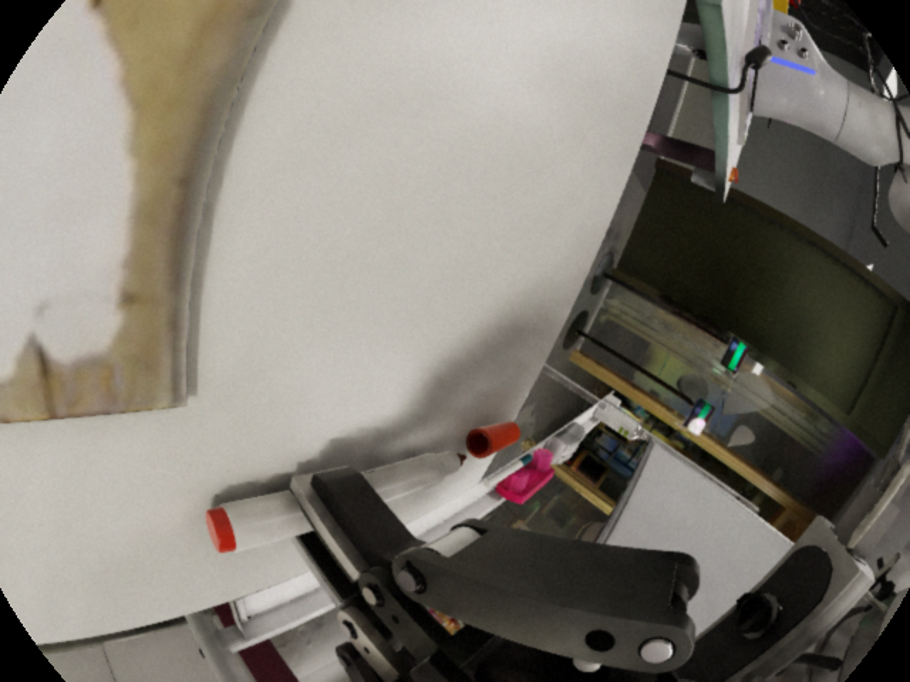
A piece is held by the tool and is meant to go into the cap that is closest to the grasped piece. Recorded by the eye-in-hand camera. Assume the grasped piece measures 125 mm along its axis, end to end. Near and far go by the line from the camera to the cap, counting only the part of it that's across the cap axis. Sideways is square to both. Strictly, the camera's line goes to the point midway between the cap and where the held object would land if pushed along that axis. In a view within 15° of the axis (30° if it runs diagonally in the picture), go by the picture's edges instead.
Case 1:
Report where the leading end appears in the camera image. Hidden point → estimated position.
(466, 456)
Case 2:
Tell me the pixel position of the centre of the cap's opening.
(478, 443)
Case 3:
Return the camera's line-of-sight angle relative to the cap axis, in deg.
35
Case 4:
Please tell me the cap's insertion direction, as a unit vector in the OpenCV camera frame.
[0.59, 0.05, 0.81]
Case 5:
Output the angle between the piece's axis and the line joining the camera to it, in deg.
38
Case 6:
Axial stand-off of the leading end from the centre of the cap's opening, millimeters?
8.2 mm
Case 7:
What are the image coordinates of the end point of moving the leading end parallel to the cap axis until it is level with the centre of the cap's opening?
(475, 453)
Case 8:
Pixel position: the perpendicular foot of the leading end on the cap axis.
(469, 446)
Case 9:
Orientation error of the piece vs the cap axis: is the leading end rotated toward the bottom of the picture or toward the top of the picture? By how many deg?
1° up
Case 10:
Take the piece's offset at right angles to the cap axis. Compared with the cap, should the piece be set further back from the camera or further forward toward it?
Further forward
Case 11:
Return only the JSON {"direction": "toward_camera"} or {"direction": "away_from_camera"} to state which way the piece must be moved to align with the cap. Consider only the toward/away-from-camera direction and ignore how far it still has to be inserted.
{"direction": "toward_camera"}
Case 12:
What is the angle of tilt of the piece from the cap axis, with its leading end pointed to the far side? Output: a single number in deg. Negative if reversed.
-1
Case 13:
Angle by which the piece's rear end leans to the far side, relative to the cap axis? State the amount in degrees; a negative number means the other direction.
1
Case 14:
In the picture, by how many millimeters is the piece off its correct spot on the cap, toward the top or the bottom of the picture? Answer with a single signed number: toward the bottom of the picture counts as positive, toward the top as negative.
+4.1 mm
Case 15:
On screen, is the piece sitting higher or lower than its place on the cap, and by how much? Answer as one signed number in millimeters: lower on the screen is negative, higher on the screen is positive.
-4.1 mm
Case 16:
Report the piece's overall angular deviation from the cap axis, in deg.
1
